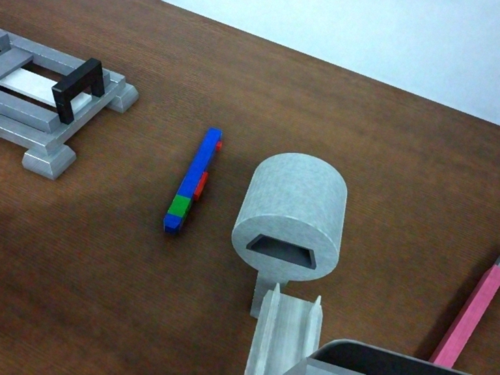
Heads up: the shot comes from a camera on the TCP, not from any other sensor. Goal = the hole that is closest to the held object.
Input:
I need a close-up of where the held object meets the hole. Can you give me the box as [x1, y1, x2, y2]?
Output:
[200, 155, 420, 375]
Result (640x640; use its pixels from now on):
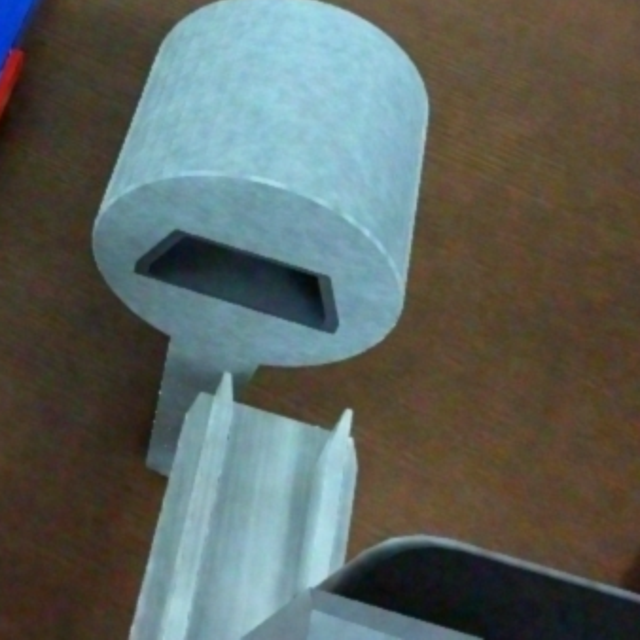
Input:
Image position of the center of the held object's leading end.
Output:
[280, 405]
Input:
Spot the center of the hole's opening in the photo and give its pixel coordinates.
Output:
[242, 278]
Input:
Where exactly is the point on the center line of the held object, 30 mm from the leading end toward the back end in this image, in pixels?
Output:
[247, 580]
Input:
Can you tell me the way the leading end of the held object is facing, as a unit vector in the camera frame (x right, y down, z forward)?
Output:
[0.25, -0.71, 0.66]
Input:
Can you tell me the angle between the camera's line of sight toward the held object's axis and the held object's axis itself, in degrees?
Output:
61.7°
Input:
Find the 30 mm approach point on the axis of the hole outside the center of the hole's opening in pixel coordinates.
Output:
[203, 432]
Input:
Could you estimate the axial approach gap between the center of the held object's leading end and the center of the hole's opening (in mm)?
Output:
17.4 mm
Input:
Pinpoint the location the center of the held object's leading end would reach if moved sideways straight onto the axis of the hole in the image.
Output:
[221, 363]
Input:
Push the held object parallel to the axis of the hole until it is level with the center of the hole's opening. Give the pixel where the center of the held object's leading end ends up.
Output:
[298, 320]
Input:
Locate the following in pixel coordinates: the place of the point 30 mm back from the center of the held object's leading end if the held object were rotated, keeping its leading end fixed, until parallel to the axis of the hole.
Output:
[245, 579]
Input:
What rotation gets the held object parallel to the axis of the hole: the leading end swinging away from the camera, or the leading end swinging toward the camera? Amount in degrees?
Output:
Away, 0.7°
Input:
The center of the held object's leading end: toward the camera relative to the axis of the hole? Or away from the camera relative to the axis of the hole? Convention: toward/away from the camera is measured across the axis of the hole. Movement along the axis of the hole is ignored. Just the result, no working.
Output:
Away
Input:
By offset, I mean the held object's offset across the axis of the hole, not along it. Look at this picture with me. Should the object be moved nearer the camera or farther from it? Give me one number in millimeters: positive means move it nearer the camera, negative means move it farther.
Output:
+8.5 mm
